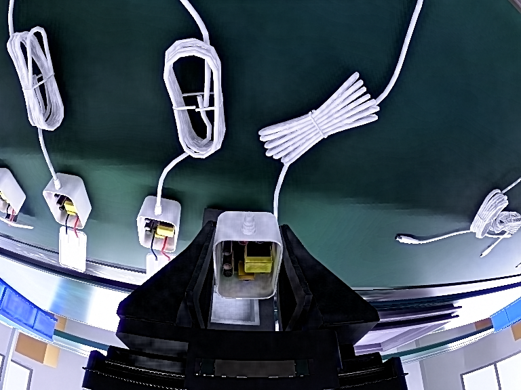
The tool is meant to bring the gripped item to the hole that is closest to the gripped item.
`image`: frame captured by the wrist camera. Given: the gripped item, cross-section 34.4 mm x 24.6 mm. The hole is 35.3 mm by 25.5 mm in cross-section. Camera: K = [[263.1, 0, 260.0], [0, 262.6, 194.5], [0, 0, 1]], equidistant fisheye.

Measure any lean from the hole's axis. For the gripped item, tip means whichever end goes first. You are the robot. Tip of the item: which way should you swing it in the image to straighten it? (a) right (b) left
b
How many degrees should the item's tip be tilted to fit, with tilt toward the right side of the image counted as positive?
-12°
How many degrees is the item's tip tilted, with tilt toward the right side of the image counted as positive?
12°
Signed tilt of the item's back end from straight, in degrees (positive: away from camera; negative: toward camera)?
+11°
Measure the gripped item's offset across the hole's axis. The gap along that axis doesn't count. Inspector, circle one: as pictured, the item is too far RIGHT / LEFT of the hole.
Right
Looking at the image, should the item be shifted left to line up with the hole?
Yes
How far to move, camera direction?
6.5 mm toward the camera.
